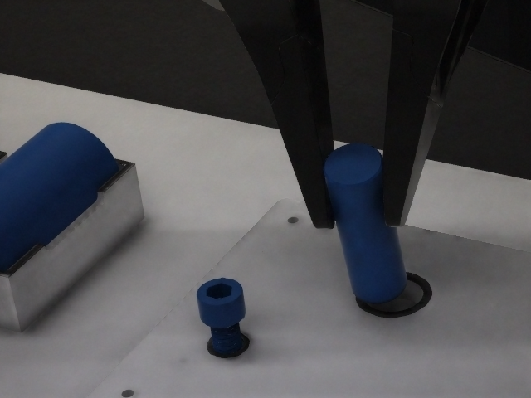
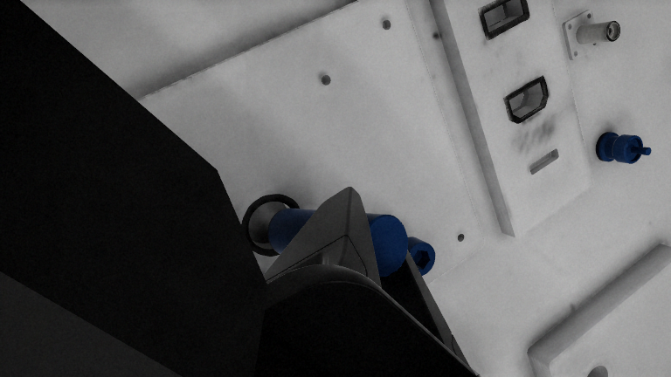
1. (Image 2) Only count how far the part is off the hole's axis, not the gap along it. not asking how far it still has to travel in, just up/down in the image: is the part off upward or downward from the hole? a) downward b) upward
a
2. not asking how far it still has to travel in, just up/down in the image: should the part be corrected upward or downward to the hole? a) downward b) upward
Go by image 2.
b
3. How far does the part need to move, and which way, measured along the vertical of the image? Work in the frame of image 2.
1.2 mm toward the top
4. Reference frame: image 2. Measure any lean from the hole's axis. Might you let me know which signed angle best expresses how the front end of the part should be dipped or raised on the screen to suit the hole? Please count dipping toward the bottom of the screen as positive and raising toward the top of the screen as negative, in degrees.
-9°
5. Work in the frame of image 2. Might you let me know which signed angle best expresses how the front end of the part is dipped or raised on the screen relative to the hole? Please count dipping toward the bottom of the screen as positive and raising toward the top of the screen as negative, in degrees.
+9°
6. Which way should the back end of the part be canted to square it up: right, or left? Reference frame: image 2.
It should be canted left.
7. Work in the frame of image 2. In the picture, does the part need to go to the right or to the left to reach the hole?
It needs to go to the left.
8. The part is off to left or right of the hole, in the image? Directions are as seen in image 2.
Right
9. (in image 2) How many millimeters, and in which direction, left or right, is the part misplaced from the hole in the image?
3.7 mm, right
